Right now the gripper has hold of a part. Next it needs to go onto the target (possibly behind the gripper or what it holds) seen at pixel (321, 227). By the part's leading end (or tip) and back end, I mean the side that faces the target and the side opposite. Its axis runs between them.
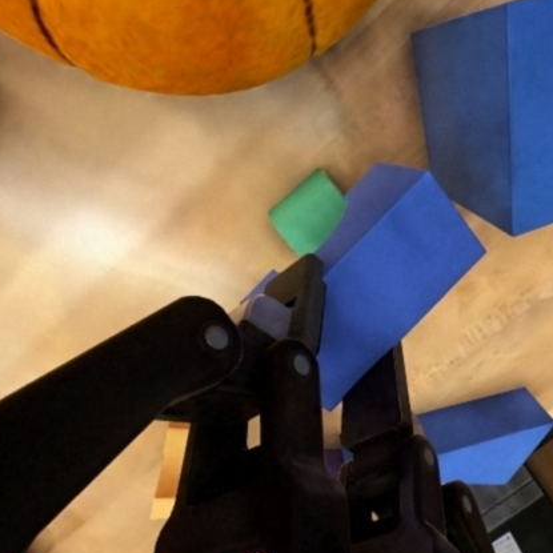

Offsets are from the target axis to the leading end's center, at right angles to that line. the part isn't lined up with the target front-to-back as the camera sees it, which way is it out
back, away from the camera
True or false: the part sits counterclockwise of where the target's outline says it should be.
True.
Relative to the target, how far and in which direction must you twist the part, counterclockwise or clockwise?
Twist it 2° clockwise.
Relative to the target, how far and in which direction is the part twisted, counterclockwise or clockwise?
It's twisted 2° counterclockwise.
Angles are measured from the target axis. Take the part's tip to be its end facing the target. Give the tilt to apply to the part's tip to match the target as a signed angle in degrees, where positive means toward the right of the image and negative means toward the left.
+8°
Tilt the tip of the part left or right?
Right
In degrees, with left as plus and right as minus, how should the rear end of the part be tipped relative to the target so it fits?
+8°
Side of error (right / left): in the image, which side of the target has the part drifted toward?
Right
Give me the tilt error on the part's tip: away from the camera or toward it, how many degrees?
Away from the camera, 4°
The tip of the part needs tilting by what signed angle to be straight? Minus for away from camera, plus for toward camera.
+4°
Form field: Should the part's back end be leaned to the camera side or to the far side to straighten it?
The back end should be leaned 4° to the far side.
